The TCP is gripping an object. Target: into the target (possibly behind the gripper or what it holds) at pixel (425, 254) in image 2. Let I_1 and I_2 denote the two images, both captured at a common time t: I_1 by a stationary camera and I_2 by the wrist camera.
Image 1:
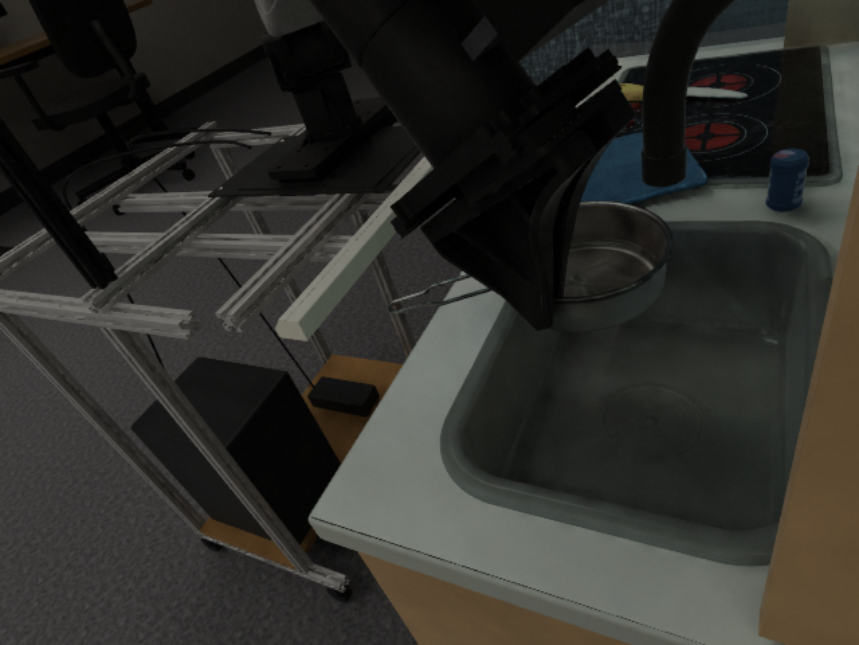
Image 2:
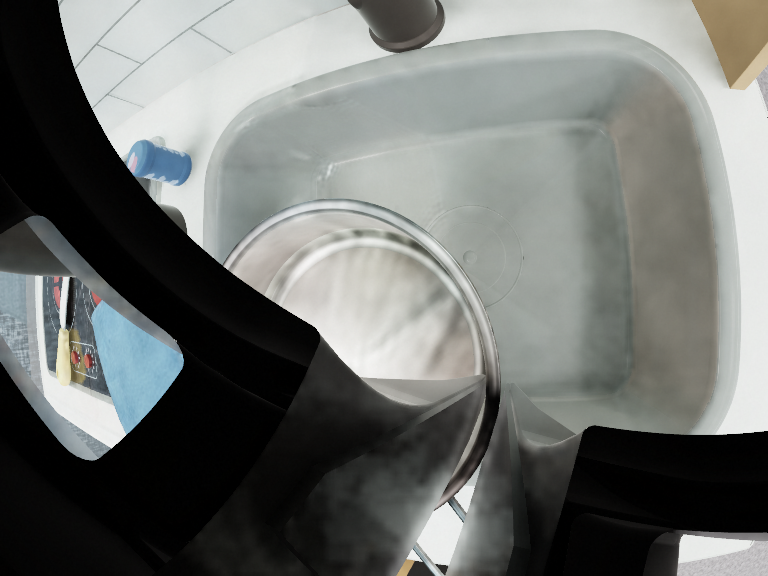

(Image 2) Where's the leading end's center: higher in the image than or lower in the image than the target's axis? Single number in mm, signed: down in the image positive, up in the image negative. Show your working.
Leading end at (363, 358), target at (425, 254)
Gap along the axis ≈ 17.0 mm
Pushed straight in, it lands at (382, 351)
Its miss has a component of 91.9 px down in the image
Scale that way ≈ 2.66 px/mm
Offset = 91.9 / 2.66 = 34.5 mm
Answer: 34.5
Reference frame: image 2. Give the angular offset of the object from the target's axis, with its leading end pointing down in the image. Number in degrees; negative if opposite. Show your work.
Leading end at (363, 358)
10 mm back along its center line: (349, 364)
If it were straight, that would be at (349, 364)
The difference has a component of 0.1 px down in the image
At about 3.05 px/mm, that's 0.1 / 3.05 = 0.0 mm
Its back end leans asin(0.0 / 10) = 0° that way
Answer: 0
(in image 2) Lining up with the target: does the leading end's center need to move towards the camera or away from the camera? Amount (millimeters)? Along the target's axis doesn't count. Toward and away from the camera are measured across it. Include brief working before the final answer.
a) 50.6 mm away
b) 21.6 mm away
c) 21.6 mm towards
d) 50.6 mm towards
Image 2: leading end at (363, 358), target at (425, 254)
Image 1: leading end at (584, 286), target at (642, 334)
Let g be the gap along the axis, d the offset away from image 2's camera, and s the offset downward in image 2
s ≈ 34.5 mm
In image 2 it looks 9.4 mm out along the axis: 0.29 g + 0.86 d - 0.41 s = 9.4
In image 1 it looks 29.5 mm out along the axis: 0.74 g + 0.67 d + 0.07 s = 29.5
Solving: g = 17.0 mm, d = 21.6 mm
Answer: c
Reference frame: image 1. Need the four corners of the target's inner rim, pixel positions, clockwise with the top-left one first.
(554, 226), (810, 227), (821, 554), (437, 464)
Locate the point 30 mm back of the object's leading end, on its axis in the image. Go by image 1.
(579, 245)
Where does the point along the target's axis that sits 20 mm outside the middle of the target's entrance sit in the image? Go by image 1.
(641, 307)
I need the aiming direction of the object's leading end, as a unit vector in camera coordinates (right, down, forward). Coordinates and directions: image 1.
[0.26, 0.76, 0.60]
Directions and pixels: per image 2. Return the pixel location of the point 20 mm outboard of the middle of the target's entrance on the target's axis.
(407, 249)
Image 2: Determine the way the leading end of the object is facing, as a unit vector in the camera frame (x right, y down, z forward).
[0.39, 0.00, 0.92]
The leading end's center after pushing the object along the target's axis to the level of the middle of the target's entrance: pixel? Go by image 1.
(586, 308)
